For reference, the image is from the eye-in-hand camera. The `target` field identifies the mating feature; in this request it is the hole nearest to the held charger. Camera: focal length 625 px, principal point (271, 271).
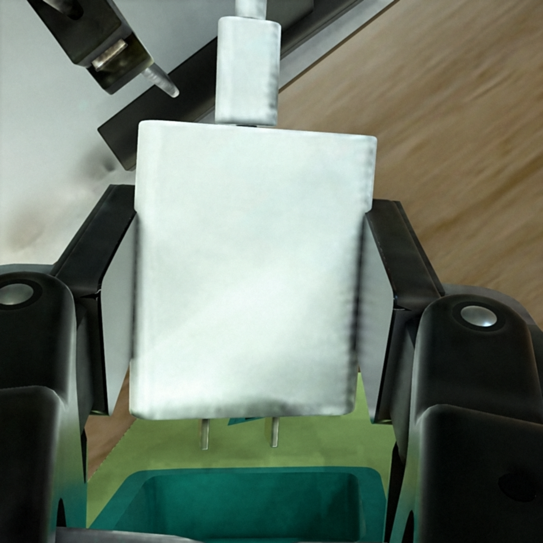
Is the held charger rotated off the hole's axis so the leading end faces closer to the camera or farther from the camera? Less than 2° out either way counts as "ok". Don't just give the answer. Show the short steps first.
If it were straight, the held charger would be seen about 68° from end-on
It's seen about 67° from end-on
Its rear end leans 68 - 67 = 1° closer to the camera, so its leading end points farther from the camera
Final answer: ok
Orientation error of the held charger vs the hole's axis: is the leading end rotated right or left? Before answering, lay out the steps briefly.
Leading end at (237, 443)
50 mm back along its center line: (250, 168)
If it were straight, that would be at (222, 168)
The difference has a component of 27.4 px right
At about 5.75 px/mm, that's 27.4 / 5.75 = 4.8 mm
Its rear end leans asin(4.8 / 50) = 6° that way, so its leading end points left
Final answer: Left
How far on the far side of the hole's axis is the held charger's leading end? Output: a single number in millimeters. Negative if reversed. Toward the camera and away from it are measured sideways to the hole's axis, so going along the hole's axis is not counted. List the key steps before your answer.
Leading end at (237, 443), hole at (243, 504)
Gap along the axis ≈ 10.5 mm
Pushed straight in, it lands at (239, 497)
Its miss has a component of 6.9 px farther from the camera
Scale that way ≈ 2.59 px/mm
Offset = 6.9 / 2.59 = 2.7 mm
Final answer: 2.7
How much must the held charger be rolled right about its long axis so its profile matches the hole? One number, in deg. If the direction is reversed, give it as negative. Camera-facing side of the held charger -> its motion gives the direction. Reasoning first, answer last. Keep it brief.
Across its leading end, its midline runs from (198, 444) to (274, 441)
Matched to the hole, that would run from (199, 440) to (275, 445)
So it's rolled about 16° right
Final answer: -16
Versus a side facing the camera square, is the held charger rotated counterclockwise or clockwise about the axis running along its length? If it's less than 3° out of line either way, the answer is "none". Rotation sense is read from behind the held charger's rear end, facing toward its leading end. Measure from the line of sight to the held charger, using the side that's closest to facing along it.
Counterclockwise
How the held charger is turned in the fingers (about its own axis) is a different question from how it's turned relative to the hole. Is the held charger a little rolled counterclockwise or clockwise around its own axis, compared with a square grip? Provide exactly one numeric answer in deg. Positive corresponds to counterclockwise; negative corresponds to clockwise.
12
